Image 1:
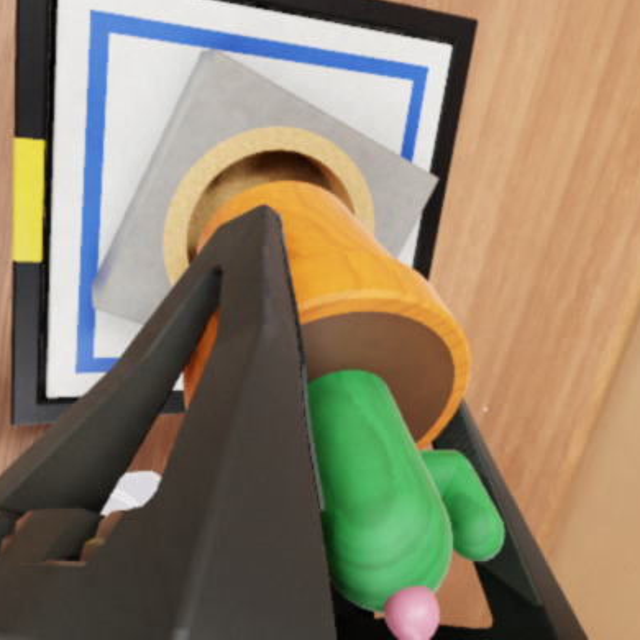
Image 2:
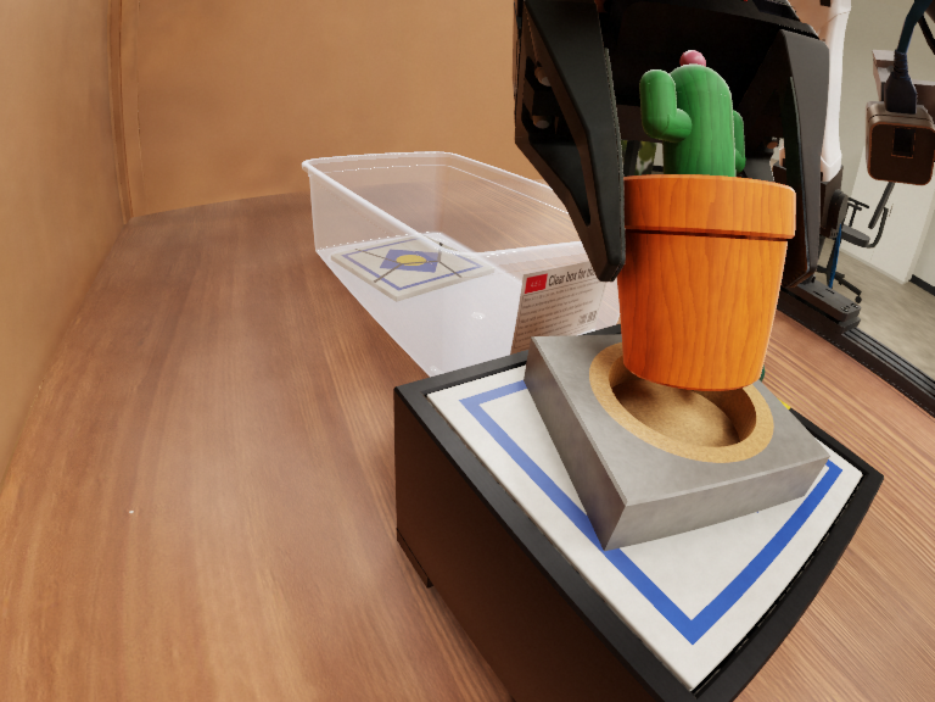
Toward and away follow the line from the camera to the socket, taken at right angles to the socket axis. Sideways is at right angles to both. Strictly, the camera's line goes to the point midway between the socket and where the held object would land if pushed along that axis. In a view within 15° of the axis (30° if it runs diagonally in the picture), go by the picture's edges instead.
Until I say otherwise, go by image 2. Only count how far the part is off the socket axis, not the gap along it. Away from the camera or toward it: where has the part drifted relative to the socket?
Away from it
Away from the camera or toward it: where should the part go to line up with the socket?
Toward it
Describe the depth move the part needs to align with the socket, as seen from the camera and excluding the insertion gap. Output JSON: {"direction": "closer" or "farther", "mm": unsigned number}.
{"direction": "closer", "mm": 2.2}
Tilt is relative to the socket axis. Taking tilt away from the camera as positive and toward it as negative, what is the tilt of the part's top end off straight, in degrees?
+11°
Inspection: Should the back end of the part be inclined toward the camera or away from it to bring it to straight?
The back end should be inclined 11° toward the camera.
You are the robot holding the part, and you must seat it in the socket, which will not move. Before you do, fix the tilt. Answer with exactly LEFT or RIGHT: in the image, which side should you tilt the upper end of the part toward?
RIGHT
